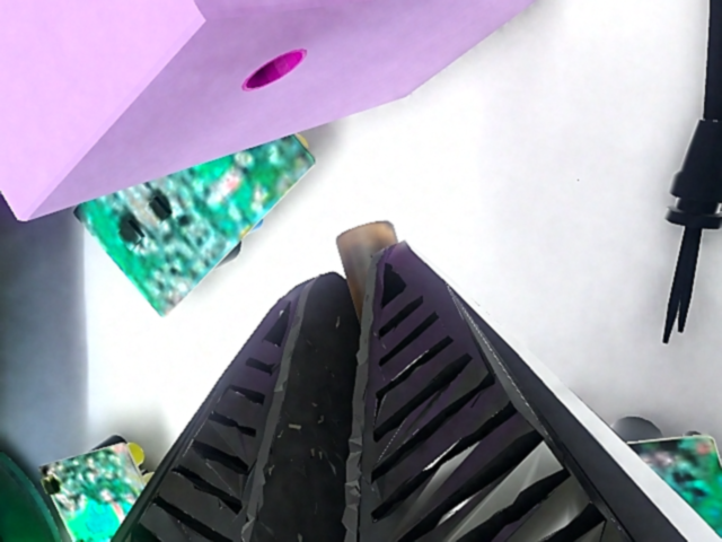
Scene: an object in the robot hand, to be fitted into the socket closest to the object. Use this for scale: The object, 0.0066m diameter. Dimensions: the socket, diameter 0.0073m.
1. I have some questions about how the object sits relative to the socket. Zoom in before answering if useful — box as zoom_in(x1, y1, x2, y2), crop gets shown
zoom_in(110, 0, 470, 360)
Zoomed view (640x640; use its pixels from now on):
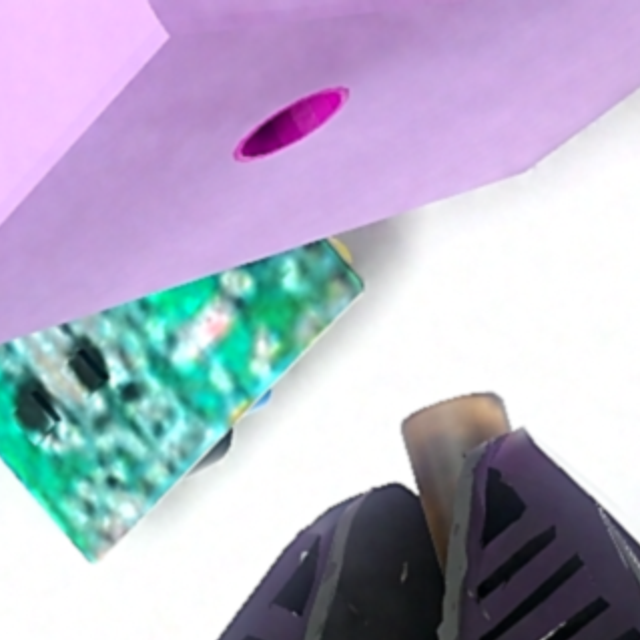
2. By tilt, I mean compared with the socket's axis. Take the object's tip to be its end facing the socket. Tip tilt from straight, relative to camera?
12° away from the camera.
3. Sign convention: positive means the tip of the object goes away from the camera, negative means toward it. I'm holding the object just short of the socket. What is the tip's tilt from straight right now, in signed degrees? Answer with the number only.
12
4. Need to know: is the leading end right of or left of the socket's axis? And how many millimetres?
0.4 mm left
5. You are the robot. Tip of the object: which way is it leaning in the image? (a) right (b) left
a
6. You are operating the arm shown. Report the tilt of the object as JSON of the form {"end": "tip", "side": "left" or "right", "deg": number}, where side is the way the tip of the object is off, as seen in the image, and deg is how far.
{"end": "tip", "side": "right", "deg": 13}
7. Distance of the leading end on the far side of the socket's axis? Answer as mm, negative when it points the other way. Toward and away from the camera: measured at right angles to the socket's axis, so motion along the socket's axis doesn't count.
-2.3
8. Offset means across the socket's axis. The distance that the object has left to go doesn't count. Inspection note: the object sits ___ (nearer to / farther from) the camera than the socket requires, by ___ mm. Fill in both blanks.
Nearer to, 2.3 mm
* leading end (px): (449, 410)
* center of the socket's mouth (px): (291, 125)
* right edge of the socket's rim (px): (342, 95)
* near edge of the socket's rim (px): (283, 111)
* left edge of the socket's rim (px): (241, 155)
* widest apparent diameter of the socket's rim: 115 px
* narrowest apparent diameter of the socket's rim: 31 px
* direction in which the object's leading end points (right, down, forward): [-0.28, -0.95, 0.16]
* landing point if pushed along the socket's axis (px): (281, 119)
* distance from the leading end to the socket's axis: 2.3 mm
